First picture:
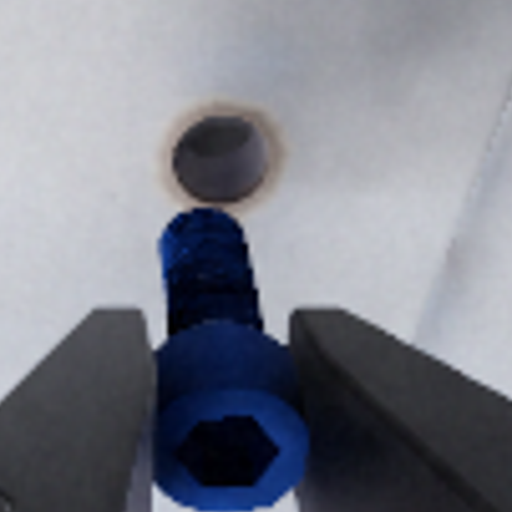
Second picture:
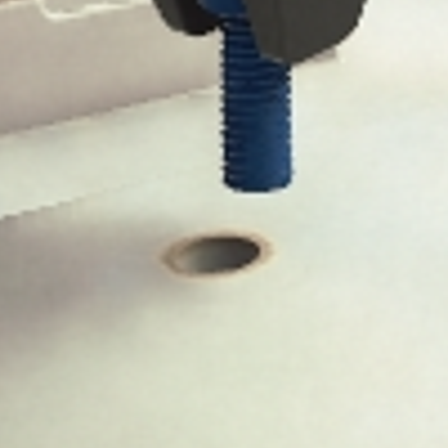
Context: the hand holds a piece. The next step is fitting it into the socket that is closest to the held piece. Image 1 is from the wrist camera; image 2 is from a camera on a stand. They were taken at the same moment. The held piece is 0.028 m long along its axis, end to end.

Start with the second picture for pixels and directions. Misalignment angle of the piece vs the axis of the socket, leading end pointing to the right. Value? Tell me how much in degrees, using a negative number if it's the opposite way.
-2
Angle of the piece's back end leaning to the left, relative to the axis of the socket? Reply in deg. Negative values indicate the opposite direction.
-2
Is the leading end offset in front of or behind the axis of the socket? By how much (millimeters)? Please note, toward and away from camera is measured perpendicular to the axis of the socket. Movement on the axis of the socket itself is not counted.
behind, 1.2 mm
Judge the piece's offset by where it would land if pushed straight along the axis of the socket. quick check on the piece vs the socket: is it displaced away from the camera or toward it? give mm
away from the camera, 1.2 mm
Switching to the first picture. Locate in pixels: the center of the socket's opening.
[220, 161]
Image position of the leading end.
[201, 241]
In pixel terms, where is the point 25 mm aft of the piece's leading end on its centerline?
[224, 424]
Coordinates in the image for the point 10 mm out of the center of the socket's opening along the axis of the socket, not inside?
[229, 213]
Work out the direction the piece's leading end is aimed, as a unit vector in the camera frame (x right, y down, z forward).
[0.02, -0.50, 0.87]
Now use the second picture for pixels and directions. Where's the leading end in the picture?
[257, 182]
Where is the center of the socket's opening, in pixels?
[217, 253]
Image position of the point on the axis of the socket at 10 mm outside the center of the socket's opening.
[213, 167]
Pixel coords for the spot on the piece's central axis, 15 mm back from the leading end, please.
[257, 49]
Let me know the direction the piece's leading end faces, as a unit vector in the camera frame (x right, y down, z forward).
[-0.01, 0.99, 0.17]
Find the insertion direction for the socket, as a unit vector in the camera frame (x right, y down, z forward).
[0.02, 0.98, 0.21]
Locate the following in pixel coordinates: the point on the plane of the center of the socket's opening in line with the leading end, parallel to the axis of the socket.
[260, 246]
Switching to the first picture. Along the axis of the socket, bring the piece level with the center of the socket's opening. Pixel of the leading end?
[196, 201]
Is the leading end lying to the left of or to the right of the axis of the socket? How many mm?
left, 2.8 mm
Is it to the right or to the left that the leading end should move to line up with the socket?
right
